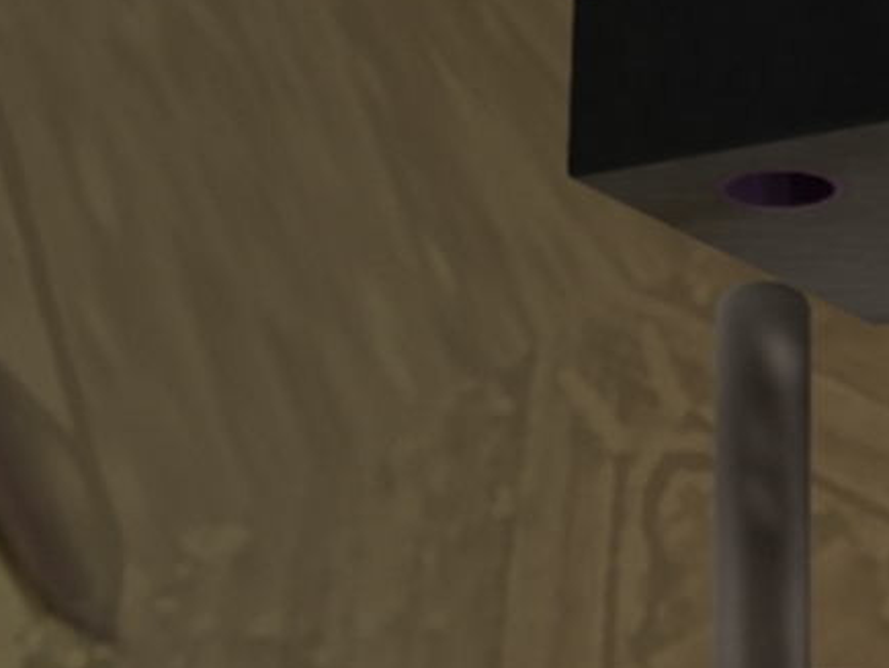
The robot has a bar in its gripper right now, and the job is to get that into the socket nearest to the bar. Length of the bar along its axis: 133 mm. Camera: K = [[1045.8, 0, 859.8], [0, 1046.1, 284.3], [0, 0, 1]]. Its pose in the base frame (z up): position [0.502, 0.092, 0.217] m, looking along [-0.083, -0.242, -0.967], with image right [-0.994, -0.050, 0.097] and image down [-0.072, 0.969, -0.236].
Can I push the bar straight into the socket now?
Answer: Not yet. Tilt the bar's rear end 7 degrees nearer to the camera, pivoting on its leading end. Move the bar 0.2 cm to the right and 0.3 cm nearer to the camera. Then push it straight in.

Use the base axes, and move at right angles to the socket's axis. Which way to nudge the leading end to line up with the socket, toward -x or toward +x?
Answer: -x

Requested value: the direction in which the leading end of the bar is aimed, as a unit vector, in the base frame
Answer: [0.08, -0.99, 0.12]

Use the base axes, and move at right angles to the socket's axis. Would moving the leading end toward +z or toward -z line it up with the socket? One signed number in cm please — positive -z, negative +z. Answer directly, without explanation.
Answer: -0.3

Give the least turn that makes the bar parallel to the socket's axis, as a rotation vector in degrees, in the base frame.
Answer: [7, 1, 0]

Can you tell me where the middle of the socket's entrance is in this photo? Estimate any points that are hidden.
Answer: [780, 190]

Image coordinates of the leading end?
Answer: [762, 280]

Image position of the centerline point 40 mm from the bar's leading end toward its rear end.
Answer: [764, 602]

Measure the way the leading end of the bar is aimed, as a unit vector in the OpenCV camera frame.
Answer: [-0.02, -0.99, 0.12]

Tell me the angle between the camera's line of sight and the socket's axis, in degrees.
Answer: 71 degrees

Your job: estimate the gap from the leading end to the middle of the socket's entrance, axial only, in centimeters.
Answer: 1.1 cm

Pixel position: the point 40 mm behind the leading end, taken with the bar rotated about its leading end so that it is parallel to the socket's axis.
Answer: [766, 607]

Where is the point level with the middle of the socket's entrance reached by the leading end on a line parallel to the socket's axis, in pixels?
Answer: [761, 196]
